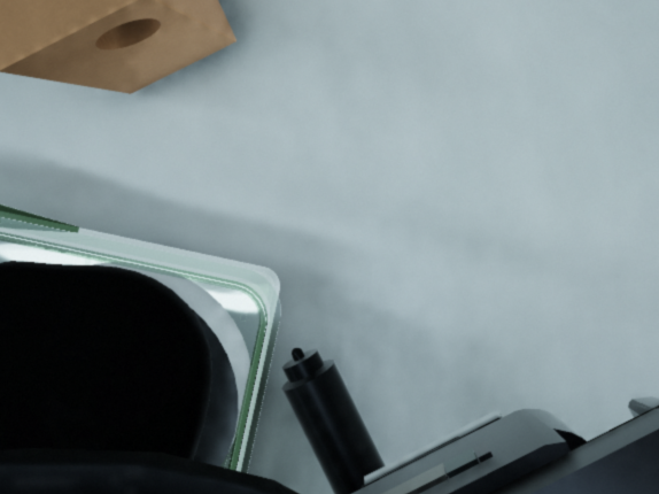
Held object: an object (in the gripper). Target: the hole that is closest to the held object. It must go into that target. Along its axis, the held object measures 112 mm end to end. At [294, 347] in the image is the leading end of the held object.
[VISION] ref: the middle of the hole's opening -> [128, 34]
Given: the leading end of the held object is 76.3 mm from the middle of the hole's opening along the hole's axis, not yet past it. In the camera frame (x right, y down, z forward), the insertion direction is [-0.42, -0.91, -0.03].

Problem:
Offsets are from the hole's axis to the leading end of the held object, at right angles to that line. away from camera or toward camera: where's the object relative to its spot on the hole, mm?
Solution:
away from camera, 5.2 mm
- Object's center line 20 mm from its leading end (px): [334, 427]
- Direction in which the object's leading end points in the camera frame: [-0.44, -0.90, -0.02]
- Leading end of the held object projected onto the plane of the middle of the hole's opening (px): [149, 35]
